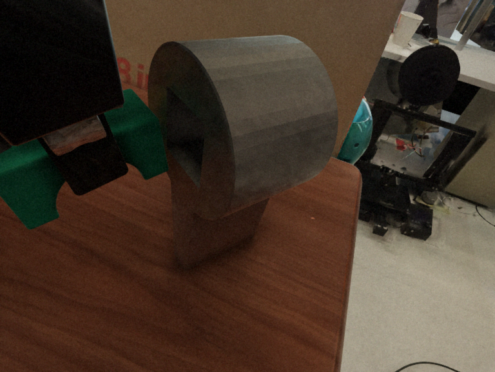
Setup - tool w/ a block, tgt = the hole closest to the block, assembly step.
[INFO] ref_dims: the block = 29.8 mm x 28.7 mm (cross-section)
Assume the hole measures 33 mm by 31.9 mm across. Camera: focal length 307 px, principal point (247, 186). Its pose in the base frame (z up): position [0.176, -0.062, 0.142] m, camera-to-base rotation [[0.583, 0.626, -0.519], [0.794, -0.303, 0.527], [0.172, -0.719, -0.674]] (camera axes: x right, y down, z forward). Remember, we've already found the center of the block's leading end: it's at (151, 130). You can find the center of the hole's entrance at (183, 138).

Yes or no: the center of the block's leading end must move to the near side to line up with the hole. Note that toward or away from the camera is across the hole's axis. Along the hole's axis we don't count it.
yes
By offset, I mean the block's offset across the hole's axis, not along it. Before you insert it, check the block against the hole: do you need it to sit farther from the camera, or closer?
Closer
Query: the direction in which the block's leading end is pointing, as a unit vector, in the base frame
[-0.01, 0.99, 0.15]
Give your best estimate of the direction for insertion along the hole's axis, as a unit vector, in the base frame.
[0.00, 1.00, 0.00]
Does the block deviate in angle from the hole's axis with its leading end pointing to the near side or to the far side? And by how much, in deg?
near side, 5°
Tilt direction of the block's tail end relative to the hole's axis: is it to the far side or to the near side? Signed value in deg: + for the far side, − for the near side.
5
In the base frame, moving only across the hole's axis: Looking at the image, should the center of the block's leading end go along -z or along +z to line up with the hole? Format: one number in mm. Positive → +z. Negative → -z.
6.1
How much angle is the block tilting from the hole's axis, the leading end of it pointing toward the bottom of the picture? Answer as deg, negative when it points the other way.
-7
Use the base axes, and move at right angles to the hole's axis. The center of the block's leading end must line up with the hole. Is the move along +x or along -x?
+x
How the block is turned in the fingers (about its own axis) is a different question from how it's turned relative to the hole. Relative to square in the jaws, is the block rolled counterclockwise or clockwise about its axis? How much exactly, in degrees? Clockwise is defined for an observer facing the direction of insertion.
counterclockwise, 1°
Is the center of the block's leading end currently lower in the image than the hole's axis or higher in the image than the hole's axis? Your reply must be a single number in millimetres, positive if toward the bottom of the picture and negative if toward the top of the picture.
-6.6
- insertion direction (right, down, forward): [0.79, -0.30, 0.53]
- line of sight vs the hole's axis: 67°
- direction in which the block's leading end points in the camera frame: [0.80, -0.41, 0.43]
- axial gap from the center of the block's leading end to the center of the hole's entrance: 6.4 mm
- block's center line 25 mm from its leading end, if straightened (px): (93, 142)
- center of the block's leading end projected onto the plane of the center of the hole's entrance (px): (164, 127)
